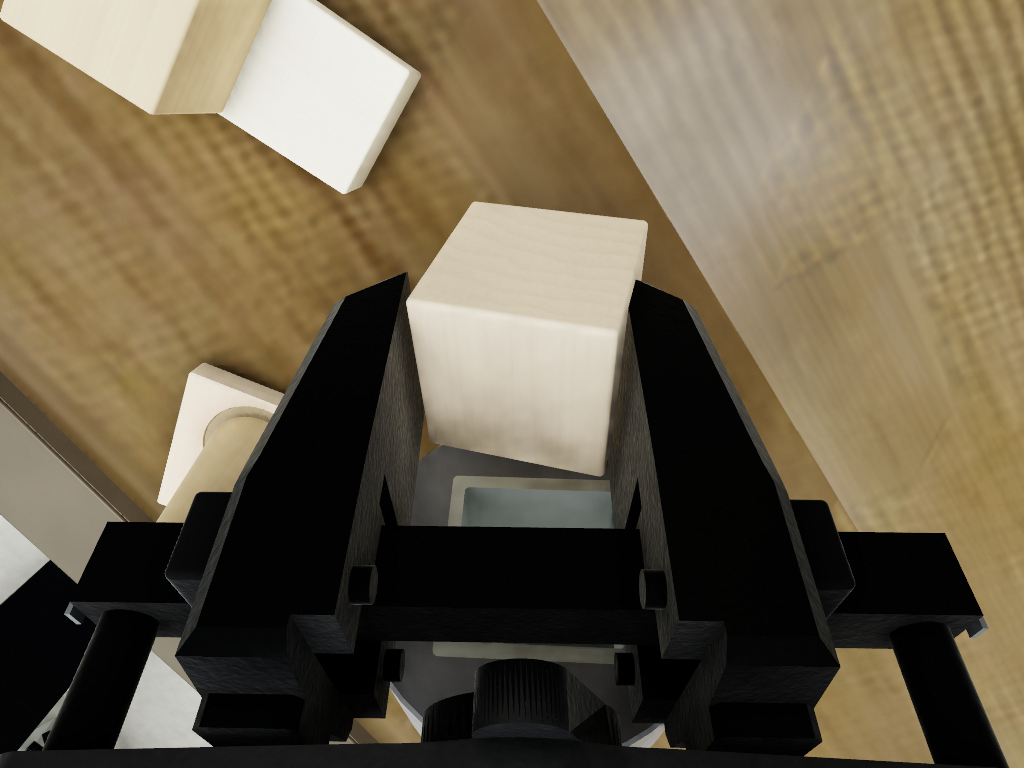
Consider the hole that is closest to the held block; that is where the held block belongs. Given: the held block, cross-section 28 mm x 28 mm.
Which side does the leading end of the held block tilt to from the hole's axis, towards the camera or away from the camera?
towards
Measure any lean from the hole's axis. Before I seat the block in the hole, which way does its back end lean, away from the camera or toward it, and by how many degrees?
Away from the camera, by 8.1 degrees.
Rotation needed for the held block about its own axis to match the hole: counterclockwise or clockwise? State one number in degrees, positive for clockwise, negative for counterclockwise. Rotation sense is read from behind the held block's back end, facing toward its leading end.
-13.0
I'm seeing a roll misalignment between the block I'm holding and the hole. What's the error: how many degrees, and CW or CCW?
13.0° CW
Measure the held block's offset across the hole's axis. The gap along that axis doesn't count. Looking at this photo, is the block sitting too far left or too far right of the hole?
It's sitting too far left.
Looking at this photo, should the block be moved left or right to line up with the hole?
It should be moved right.
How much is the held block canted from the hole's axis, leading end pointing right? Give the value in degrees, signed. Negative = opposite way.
+0.6
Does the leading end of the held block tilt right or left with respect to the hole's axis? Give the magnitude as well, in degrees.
right, 0.6°
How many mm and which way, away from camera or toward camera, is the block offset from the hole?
17.7 mm away from the camera.
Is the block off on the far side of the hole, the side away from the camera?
Yes
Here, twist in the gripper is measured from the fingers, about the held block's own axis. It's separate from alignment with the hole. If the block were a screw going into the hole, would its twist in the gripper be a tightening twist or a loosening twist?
It would be a tightening twist of 15.2 degrees.
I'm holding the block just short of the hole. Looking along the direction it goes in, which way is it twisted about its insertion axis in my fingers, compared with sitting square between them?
Clockwise
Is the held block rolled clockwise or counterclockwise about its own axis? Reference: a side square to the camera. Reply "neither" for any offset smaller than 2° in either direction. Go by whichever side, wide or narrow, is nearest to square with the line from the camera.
clockwise
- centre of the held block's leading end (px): (536, 399)
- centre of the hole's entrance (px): (538, 561)
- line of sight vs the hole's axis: 23.8°
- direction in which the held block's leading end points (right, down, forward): [0.03, 0.73, 0.68]
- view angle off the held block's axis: 45.4°
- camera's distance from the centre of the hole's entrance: 12.5 cm
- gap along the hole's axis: 25.2 mm
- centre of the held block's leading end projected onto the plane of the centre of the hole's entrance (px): (535, 476)
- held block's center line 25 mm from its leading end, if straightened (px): (536, 290)
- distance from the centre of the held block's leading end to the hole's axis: 17.7 mm
